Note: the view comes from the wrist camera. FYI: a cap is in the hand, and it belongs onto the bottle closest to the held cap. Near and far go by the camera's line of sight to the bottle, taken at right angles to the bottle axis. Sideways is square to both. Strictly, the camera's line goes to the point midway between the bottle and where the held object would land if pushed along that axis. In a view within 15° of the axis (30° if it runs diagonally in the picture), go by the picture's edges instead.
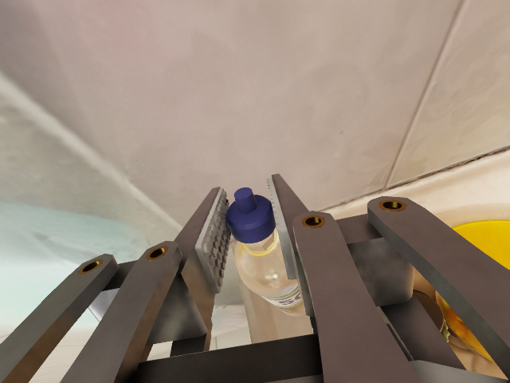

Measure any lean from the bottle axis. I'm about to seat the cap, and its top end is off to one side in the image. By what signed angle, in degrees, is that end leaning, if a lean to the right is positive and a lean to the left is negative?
9.5°
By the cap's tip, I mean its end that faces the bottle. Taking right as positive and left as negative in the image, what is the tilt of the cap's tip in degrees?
-9.5°
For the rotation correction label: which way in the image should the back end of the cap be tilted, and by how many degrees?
Left, 9.5°
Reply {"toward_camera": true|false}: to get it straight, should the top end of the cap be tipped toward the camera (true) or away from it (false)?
{"toward_camera": true}
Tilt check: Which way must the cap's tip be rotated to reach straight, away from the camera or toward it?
The tip must be rotated 12.5° away from the camera.
